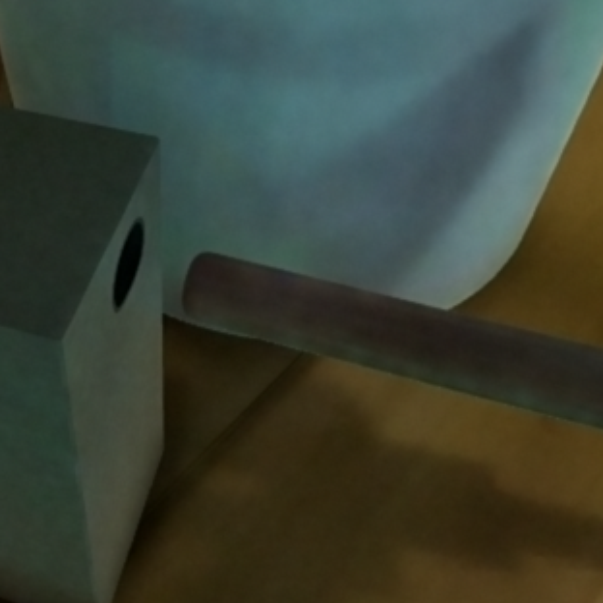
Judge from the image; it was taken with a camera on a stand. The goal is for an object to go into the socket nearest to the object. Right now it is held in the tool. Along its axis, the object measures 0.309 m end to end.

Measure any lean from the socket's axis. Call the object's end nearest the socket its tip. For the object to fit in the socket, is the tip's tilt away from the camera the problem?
No
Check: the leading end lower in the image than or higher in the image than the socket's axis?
lower
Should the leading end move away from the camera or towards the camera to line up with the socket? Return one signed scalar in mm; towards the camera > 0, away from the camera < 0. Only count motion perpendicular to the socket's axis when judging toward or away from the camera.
0
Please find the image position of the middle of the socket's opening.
(129, 264)
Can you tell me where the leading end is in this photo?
(184, 281)
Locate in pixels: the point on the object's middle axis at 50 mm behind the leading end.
(500, 358)
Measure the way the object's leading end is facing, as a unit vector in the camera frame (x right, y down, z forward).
[-0.96, -0.21, 0.16]
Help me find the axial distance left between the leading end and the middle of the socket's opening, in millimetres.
10 mm
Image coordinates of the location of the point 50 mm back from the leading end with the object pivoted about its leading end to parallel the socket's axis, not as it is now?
(508, 359)
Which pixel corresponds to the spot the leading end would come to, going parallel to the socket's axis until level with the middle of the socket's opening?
(128, 268)
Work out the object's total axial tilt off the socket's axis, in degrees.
6°
